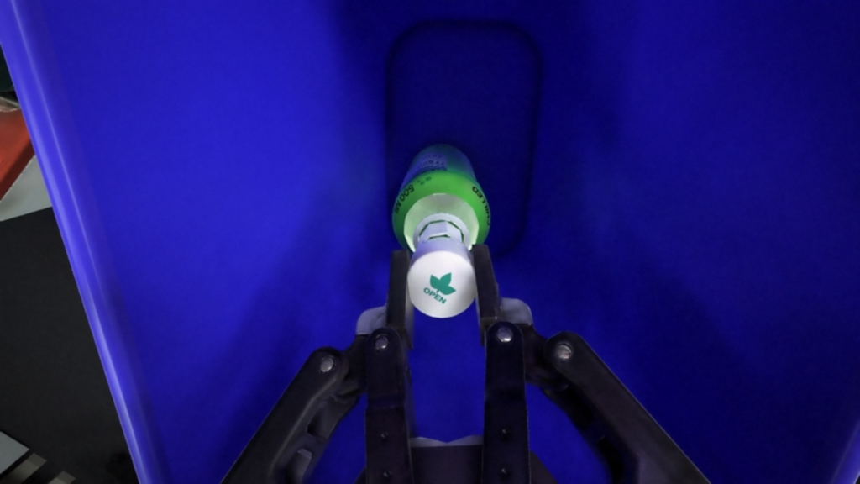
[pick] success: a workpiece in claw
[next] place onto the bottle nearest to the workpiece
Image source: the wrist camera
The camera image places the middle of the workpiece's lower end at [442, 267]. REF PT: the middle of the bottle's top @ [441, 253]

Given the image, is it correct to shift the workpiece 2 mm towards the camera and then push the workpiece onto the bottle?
No. That move goes the wrong way. Swing the workpiece's back end 6° away from the camera, pivoting on its leading end. Shift the workpiece 2 mm away from the camera. Then push it straight on.
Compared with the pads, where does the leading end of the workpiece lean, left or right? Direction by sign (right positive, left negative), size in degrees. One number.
0
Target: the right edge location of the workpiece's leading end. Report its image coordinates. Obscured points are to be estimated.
[474, 267]
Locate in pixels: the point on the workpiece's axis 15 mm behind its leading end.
[441, 280]
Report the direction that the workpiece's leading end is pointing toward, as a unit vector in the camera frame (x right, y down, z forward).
[0.05, -0.28, 0.96]
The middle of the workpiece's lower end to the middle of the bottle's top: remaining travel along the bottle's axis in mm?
20 mm
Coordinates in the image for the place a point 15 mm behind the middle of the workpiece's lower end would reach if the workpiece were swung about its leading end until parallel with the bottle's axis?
[442, 283]
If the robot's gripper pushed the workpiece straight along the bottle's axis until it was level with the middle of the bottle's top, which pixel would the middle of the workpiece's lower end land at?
[441, 250]
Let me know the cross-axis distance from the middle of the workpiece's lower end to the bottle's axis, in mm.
2 mm
